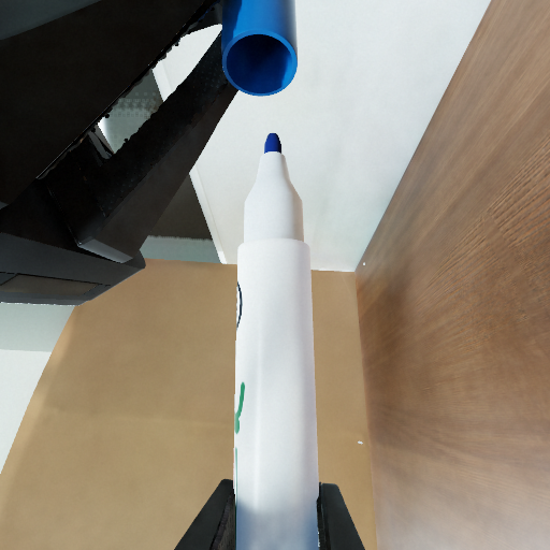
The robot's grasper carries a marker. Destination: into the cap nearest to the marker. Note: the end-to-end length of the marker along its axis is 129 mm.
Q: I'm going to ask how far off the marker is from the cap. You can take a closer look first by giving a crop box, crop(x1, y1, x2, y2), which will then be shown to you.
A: crop(140, 0, 420, 280)
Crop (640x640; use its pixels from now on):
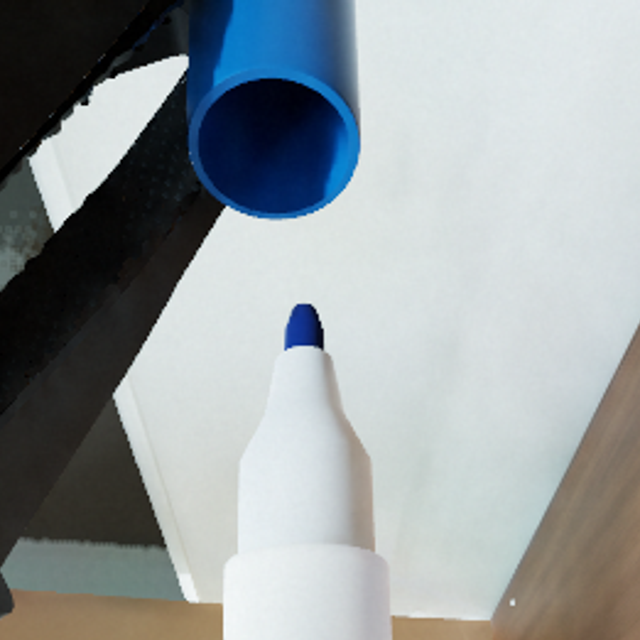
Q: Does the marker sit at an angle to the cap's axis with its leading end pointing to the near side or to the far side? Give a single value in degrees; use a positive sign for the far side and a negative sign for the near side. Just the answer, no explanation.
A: 1
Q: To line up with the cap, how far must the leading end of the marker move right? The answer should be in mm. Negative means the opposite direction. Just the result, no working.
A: -3
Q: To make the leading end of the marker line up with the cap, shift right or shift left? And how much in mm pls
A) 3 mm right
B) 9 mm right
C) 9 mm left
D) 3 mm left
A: D
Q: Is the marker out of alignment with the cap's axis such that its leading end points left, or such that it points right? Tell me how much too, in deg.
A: 0 degrees
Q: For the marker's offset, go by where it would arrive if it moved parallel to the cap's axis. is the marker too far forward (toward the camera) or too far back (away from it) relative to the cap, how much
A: too far back, 10 mm
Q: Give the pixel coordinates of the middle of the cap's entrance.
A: [274, 153]
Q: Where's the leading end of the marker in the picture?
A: [303, 305]
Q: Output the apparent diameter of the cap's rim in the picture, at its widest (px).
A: 153 px
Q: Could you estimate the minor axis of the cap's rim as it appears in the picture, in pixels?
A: 133 px
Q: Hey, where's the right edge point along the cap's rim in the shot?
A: [350, 153]
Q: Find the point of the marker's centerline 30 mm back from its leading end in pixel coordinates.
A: [306, 592]
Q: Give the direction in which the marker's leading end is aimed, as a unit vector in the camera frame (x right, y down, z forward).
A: [-0.01, -0.98, 0.17]
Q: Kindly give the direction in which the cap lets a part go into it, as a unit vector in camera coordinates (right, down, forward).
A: [-0.02, -0.99, 0.15]
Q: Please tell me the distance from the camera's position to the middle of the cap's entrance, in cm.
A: 7.1 cm
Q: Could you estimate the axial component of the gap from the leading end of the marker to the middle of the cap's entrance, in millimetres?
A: 8 mm
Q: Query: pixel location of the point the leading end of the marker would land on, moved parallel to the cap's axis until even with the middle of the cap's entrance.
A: [302, 234]
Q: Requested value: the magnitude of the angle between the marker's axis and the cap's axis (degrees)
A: 1 degree
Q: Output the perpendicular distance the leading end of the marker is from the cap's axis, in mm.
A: 10 mm
